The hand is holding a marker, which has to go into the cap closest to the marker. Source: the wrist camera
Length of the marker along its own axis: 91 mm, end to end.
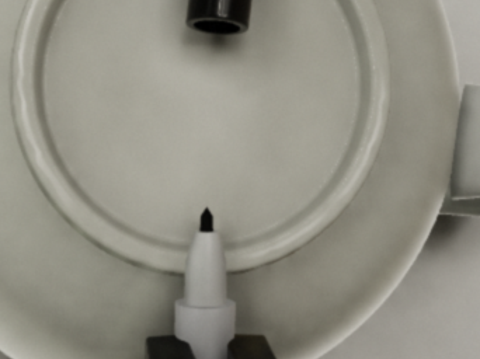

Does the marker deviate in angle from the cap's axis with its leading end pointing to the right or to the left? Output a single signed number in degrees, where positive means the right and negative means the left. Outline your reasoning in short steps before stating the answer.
Leading end at [206, 206]
20 mm back along its center line: [204, 325]
If it were straight, that would be at [192, 328]
The difference has a component of 11.8 px to the right
At about 6.03 px/mm, that's 11.8 / 6.03 = 2.0 mm
Its back end leans asin(2.0 / 20) = 6° that way, so its leading end points to the left
Final answer: -6
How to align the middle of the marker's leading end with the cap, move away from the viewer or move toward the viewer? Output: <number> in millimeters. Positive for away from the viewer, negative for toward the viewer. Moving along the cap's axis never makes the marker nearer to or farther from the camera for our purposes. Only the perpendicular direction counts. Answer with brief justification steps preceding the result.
Leading end at [206, 206], cap at [216, 26]
Gap along the axis ≈ 28.1 mm
Pushed straight in, it lands at [227, 32]
Its miss has a component of 4.9 px away from the viewer
Scale that way ≈ 1.68 px/mm
Offset = 4.9 / 1.68 = 2.9 mm
Final answer: -2.9
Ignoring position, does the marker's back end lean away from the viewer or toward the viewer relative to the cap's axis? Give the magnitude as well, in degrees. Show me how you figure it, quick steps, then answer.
If it were straight, the marker would be seen about 85° from end-on
It's seen about 97° from end-on
Its back end leans 97 - 85 = 12° away from the viewer, so its leading end points toward the viewer
Final answer: 12 deg away
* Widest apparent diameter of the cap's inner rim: 47 px
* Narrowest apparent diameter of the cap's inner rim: 13 px
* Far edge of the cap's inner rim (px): [216, 32]
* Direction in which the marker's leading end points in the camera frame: [0.00, -0.97, -0.26]
